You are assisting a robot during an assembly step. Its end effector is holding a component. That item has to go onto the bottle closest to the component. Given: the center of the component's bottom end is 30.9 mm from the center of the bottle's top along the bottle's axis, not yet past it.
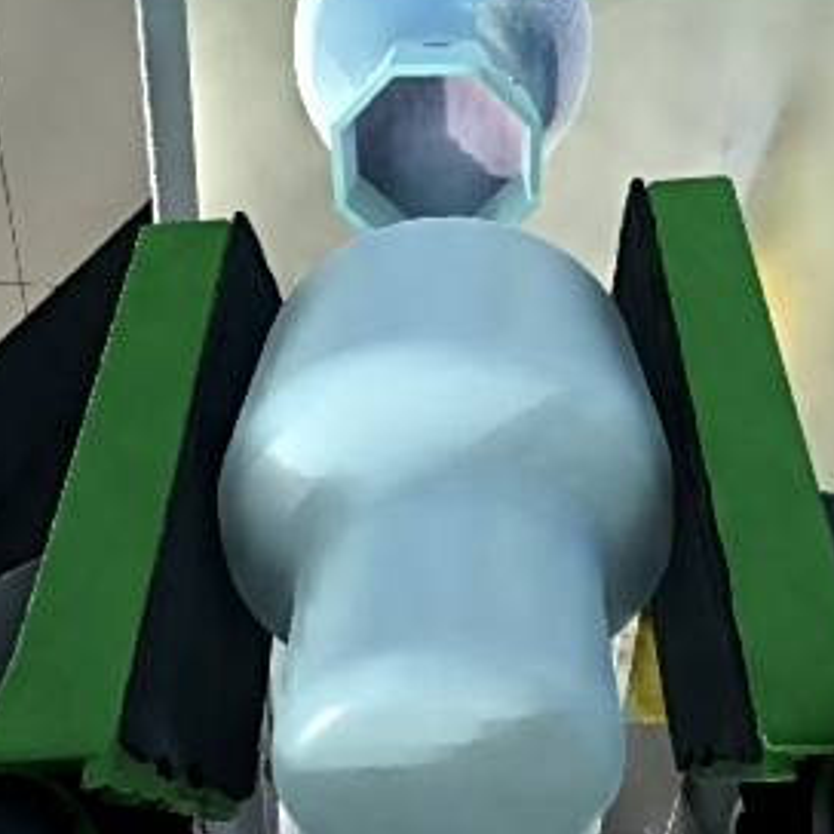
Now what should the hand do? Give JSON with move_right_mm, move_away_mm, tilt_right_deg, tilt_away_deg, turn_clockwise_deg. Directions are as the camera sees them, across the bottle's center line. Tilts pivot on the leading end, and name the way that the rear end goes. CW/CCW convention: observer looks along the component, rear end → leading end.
{"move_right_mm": -2.1, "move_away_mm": -10.5, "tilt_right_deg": 0, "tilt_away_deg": -1, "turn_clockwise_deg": 0}
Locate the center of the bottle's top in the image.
(436, 168)
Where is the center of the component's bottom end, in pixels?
(450, 374)
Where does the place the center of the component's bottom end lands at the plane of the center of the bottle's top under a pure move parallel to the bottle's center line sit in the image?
(450, 242)
